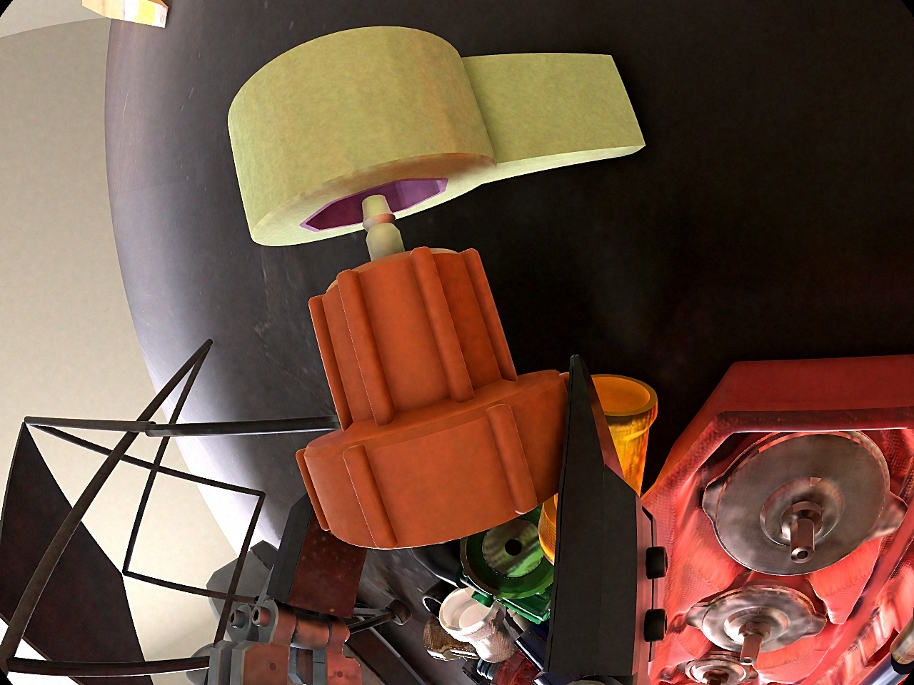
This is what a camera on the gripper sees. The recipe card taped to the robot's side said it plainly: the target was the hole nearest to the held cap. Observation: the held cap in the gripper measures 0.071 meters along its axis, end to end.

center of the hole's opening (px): (375, 205)
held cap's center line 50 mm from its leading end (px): (429, 399)
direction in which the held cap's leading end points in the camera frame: [-0.29, -0.96, 0.06]
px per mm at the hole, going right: 3.3
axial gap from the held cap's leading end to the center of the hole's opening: 3.0 mm
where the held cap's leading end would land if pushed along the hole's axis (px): (370, 189)

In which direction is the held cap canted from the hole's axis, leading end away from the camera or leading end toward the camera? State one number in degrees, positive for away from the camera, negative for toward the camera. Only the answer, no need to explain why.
+14.4

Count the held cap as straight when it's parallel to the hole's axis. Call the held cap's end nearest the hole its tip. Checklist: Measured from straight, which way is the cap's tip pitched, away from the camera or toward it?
The tip is pitched 14.4° away from the camera.

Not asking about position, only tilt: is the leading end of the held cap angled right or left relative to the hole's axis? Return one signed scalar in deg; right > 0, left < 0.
+1.1

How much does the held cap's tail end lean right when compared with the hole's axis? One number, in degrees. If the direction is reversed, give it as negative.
-1.1

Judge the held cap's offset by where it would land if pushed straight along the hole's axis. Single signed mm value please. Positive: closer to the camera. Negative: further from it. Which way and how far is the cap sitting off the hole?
20.7
